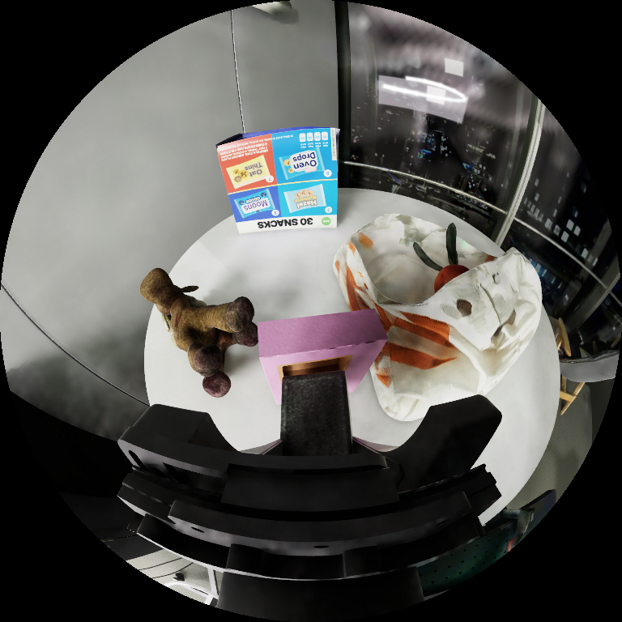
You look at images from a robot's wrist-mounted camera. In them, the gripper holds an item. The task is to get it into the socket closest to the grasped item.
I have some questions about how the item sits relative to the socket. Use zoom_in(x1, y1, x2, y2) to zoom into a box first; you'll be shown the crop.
zoom_in(250, 330, 410, 490)
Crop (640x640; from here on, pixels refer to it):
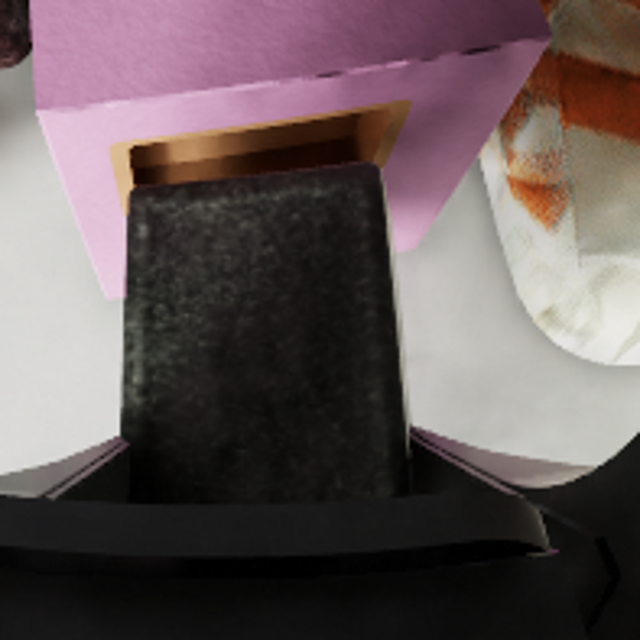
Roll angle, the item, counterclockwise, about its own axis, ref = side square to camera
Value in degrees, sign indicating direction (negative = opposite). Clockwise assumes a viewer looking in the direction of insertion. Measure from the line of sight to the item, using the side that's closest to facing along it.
+10.6
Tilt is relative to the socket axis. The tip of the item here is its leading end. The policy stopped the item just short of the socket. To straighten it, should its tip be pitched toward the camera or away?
Its tip should be pitched toward the camera.
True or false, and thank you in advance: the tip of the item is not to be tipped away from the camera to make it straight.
True
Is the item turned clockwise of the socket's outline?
No.
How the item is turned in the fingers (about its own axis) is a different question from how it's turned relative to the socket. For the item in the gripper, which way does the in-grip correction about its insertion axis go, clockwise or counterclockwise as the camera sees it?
clockwise
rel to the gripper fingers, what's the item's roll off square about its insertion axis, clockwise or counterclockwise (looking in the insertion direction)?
counterclockwise
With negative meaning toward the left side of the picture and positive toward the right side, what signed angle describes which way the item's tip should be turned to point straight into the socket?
-9.2°
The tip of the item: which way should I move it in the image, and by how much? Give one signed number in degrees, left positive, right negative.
9.2°
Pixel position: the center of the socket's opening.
(258, 165)
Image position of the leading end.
(266, 201)
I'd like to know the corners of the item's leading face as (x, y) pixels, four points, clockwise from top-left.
(126, 183), (378, 155), (390, 214), (174, 236)
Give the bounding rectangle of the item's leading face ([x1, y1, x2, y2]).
[126, 155, 390, 236]
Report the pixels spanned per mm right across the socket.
5.0
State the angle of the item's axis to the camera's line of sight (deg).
68.4°
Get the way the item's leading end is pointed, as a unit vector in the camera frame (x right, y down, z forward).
[-0.02, -0.76, 0.64]
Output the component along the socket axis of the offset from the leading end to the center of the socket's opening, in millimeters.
7.8 mm
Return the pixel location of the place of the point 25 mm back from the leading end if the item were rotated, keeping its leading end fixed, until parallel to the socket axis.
(291, 320)
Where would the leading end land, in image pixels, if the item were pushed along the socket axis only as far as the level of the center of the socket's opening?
(258, 166)
